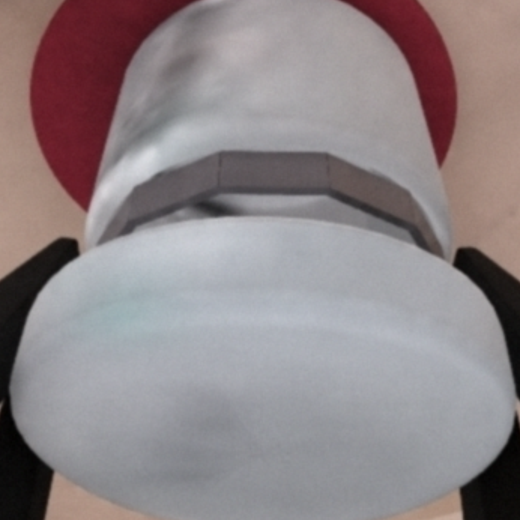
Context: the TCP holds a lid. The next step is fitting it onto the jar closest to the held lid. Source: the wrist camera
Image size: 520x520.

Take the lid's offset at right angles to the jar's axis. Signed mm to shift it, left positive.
-1 mm
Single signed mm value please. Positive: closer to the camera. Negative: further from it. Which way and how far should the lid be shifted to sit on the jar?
-8
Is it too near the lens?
Yes
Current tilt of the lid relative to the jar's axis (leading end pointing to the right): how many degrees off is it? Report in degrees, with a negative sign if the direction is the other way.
1
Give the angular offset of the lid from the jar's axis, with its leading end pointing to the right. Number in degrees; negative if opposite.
1
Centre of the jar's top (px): [269, 312]
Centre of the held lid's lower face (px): [263, 380]
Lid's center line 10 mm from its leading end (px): [261, 448]
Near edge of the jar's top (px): [270, 181]
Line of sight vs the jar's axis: 53°
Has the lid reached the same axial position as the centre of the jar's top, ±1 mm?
No
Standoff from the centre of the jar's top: 17 mm
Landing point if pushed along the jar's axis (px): [263, 278]
